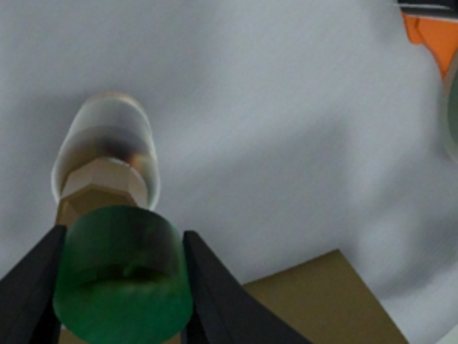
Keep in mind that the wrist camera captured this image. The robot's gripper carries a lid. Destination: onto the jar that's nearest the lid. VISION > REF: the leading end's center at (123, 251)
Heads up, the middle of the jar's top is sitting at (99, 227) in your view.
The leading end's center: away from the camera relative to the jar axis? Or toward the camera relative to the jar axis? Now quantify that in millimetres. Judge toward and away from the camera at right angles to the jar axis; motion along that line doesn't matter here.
away, 3.1 mm
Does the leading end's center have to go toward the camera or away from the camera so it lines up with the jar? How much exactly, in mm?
toward, 3.1 mm
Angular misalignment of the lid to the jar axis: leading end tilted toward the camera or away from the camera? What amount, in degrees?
toward, 8°
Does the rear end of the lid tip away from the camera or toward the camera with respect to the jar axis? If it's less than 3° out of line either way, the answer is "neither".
away
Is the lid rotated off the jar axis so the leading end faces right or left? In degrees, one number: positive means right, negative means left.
-1
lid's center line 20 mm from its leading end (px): (121, 307)
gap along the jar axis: 6.6 mm
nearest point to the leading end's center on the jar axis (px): (97, 239)
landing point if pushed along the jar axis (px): (124, 238)
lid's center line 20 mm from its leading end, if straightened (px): (121, 299)
